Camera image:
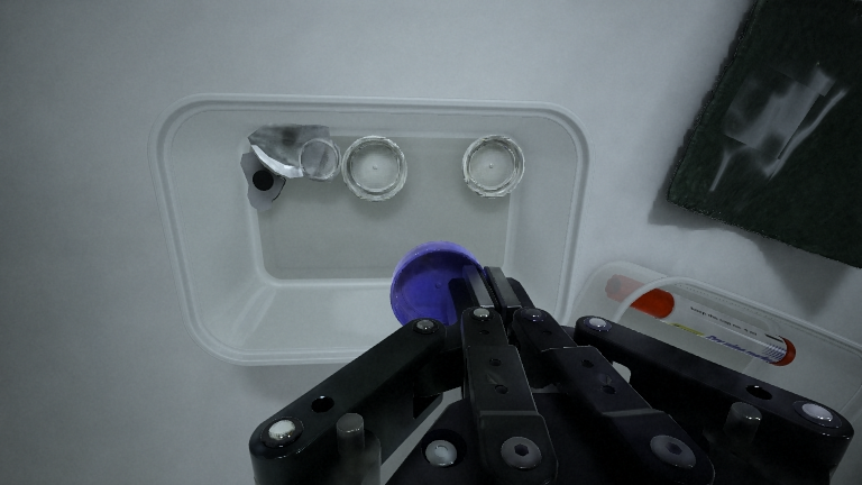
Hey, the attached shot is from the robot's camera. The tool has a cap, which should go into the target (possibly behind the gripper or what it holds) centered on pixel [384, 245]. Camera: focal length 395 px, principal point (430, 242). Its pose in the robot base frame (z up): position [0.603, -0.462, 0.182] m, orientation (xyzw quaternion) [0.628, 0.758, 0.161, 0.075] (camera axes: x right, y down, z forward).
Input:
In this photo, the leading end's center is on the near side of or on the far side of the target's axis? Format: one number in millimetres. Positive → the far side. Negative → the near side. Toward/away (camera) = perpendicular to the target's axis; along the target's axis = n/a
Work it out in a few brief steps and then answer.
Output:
Leading end at (438, 284), target at (384, 245)
Gap along the axis ≈ 5.4 mm
Pushed straight in, it lands at (436, 278)
Its miss has a component of 39.1 px to the far side
Scale that way ≈ 2.16 px/mm
Offset = 39.1 / 2.16 = 18.1 mm
=> 18.1
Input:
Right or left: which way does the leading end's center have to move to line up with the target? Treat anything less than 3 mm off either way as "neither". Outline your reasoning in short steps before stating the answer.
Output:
Leading end at (438, 284), target at (384, 245)
Gap along the axis ≈ 5.4 mm
Pushed straight in, it lands at (436, 278)
Its miss has a component of 48.1 px right
Scale that way ≈ 2.35 px/mm
Offset = 48.1 / 2.35 = 20.5 mm
=> left
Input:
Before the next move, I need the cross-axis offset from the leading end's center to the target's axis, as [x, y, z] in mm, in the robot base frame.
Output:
[-11.6, -24.8, 0.0]
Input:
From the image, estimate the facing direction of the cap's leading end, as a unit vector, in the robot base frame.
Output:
[0.01, 0.02, -1.00]
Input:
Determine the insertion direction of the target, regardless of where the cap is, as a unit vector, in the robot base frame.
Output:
[0.00, 0.00, -1.00]
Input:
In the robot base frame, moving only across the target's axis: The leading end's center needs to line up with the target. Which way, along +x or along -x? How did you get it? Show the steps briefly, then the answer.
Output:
Move right ≈ -20.5 mm, along [-0.28, 0.96, 0.00]
Move to the far side ≈ -18.1 mm, along [0.96, 0.28, 0.00]
x: -20.5 × -0.28 + -18.1 × 0.96 = -11.6 mm
=> -x
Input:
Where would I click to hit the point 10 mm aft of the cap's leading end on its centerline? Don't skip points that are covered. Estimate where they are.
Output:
(440, 294)
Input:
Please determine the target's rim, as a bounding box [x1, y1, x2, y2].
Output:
[143, 99, 597, 363]
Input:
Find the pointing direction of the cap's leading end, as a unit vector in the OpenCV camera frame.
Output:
[-0.07, -0.33, 0.94]
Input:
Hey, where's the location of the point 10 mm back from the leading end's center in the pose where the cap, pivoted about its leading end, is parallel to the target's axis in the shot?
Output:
(440, 295)
